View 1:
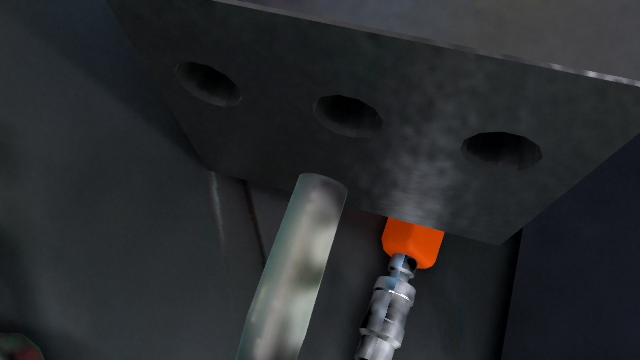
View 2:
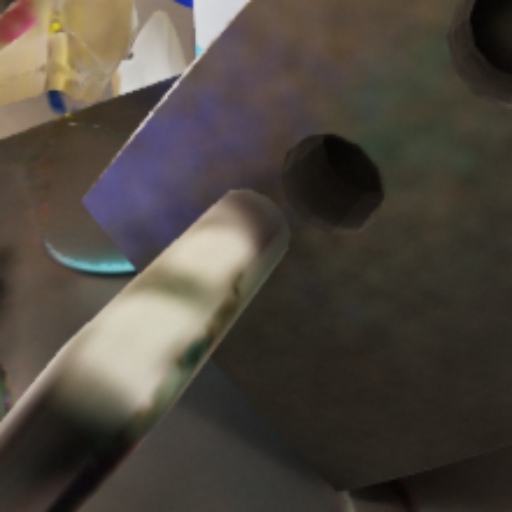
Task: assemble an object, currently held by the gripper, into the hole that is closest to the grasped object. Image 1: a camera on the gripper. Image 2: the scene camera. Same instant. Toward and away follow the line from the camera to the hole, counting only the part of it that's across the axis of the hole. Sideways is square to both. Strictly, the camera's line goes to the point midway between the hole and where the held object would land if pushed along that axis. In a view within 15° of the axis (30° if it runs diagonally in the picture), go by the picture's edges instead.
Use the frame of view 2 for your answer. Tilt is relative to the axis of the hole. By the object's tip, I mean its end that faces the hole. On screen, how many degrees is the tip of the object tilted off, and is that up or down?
4°, up
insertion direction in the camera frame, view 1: [0.28, -0.88, 0.39]
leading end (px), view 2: (253, 225)
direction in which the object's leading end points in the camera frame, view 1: [0.31, -0.90, 0.31]
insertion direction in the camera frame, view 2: [0.47, -0.35, 0.81]
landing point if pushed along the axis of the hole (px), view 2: (315, 169)
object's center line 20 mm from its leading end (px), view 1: (292, 273)
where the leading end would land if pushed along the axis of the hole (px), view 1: (347, 109)
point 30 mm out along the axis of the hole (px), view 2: (227, 287)
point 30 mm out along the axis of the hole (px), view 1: (310, 234)
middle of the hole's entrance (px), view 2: (330, 186)
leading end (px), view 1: (323, 183)
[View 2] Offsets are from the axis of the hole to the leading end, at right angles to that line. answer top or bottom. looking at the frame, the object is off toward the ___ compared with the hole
top
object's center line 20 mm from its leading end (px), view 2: (164, 321)
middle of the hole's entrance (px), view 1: (347, 117)
